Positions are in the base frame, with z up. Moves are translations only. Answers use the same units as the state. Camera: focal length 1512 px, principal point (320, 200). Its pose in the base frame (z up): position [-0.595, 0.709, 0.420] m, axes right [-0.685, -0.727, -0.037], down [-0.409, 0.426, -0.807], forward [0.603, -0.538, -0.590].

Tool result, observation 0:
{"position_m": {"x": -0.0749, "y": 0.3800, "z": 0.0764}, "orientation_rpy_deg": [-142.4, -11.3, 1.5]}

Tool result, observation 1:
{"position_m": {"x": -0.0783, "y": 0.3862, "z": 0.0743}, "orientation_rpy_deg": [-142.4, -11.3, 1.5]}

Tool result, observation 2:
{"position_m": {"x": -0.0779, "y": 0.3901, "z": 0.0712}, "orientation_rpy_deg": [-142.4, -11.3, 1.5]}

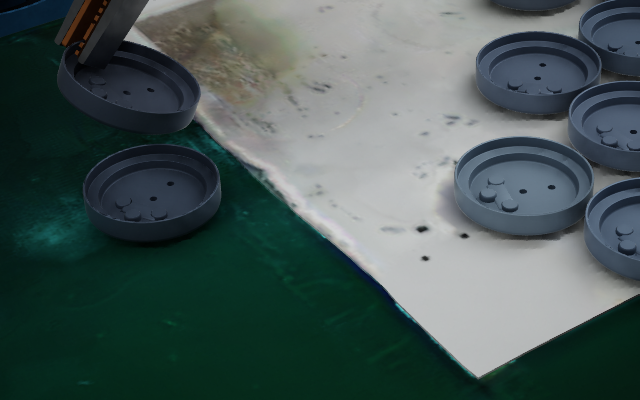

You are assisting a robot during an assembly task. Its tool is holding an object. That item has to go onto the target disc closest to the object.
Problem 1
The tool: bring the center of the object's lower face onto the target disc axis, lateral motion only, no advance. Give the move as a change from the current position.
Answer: {"x": -0.0096, "y": -0.0021, "z": 0.0000}

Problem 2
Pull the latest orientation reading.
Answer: [-142.4, -11.3, 1.5]

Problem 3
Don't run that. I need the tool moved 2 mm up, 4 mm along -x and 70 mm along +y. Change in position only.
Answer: {"x": -0.0040, "y": 0.0700, "z": 0.0020}
